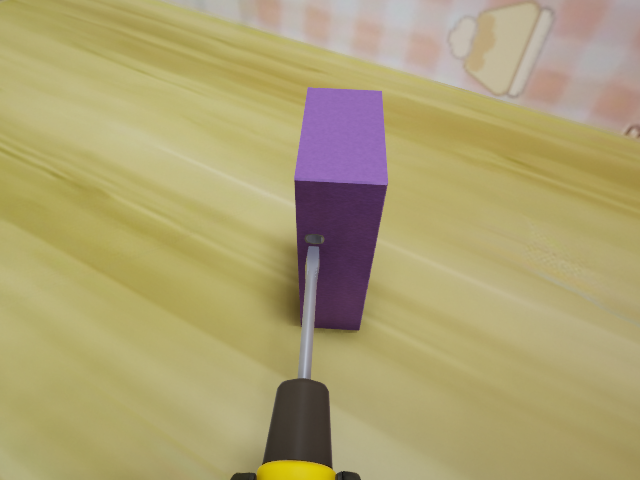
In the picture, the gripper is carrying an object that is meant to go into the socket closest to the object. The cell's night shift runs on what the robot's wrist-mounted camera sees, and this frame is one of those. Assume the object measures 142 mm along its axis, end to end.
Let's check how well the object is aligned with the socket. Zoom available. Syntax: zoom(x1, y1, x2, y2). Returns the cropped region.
zoom(240, 190, 380, 330)
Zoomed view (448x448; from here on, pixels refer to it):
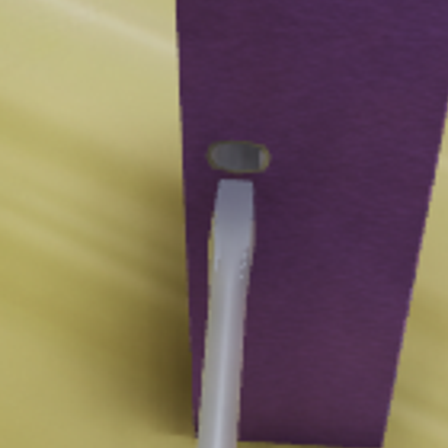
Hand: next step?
Shift the object 3.6 mm farther from the camera. Then guide it straight in.
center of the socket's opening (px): (238, 156)
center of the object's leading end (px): (236, 182)
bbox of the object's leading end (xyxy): [218, 178, 254, 186]
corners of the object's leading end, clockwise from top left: (218, 178), (254, 180), (253, 186), (218, 184)
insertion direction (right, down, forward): [0.06, -0.77, 0.64]
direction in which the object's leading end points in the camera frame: [0.05, -0.75, 0.66]
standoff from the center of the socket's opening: 6.3 mm
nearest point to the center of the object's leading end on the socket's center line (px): (234, 204)
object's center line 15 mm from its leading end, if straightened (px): (225, 307)
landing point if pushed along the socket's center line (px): (240, 134)
